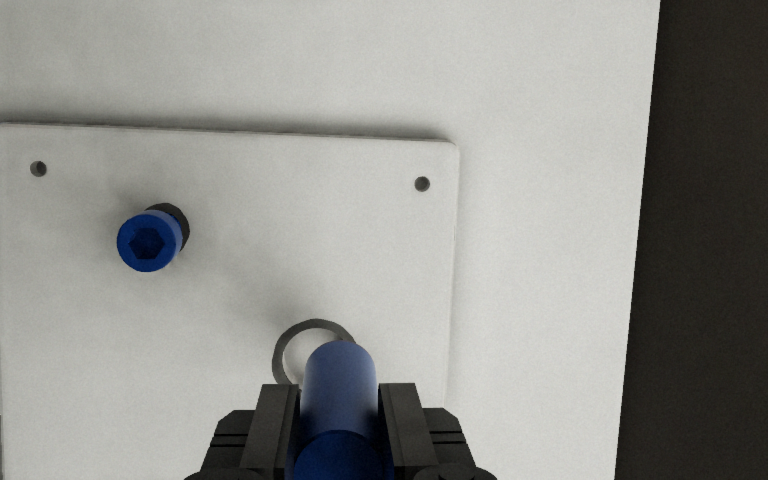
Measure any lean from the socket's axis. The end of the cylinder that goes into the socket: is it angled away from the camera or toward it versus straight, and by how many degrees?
Toward the camera, 1.8°
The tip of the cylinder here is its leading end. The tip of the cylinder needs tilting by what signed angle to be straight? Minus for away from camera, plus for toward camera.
-1.8°
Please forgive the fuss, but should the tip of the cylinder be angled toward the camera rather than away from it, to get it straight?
No
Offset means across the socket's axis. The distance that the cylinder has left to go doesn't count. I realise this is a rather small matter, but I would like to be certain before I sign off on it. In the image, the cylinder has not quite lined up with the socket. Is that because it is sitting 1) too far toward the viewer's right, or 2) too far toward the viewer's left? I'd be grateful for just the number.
1
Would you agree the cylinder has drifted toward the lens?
Yes
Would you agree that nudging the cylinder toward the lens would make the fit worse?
Yes
